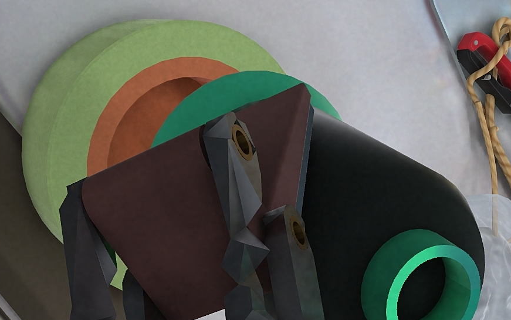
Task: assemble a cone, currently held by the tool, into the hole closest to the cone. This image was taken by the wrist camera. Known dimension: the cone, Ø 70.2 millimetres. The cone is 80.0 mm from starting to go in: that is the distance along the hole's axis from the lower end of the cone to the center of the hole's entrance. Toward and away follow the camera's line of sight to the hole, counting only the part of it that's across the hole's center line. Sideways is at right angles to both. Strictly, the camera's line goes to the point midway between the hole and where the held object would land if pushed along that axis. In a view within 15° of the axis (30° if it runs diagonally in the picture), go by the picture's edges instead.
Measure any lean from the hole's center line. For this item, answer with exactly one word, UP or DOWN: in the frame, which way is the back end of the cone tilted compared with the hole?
DOWN
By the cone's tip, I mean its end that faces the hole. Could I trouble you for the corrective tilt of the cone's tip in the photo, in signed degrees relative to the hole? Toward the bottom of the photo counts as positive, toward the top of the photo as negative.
+4.7°
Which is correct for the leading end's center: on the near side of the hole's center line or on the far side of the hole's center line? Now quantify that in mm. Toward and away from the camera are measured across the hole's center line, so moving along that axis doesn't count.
Near side, 17 mm
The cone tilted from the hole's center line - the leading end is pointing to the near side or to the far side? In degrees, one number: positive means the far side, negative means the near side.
5.6
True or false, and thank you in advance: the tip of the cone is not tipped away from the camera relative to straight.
False
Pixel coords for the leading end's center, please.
(251, 184)
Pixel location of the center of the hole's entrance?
(189, 163)
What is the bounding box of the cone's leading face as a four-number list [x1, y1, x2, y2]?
[141, 70, 349, 291]
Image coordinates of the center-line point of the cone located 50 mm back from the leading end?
(325, 231)
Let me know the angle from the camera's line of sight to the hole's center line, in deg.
26.2 degrees
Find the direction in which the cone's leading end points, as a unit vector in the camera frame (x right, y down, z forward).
[-0.39, -0.21, 0.90]
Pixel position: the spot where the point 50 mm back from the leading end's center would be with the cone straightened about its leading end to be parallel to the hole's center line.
(346, 222)
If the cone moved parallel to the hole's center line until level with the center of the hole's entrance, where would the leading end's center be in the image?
(155, 145)
